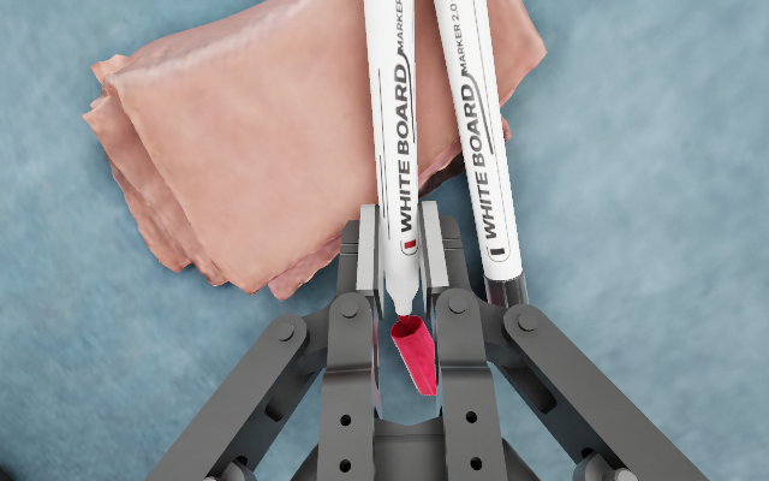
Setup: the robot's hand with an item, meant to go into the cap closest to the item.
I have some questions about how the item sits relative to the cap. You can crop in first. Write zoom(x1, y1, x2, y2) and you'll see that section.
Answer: zoom(310, 260, 440, 390)
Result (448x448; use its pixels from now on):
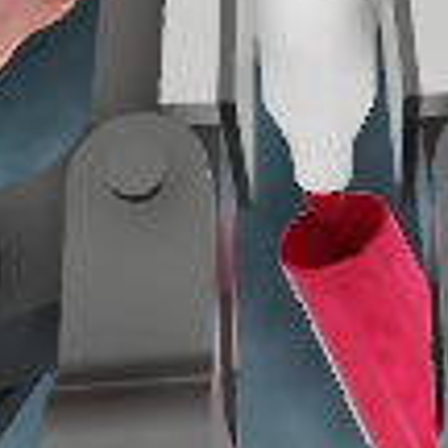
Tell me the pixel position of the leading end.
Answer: x=325, y=219
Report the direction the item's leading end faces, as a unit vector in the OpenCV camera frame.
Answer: [0.06, 0.92, 0.38]
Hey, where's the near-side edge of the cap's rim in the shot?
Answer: x=346, y=259
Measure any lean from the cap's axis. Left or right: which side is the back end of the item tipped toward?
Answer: Right
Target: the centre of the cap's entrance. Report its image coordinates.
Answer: x=332, y=231
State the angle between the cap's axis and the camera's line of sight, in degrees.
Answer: 58°
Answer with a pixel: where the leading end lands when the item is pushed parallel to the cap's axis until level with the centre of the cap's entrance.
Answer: x=330, y=230
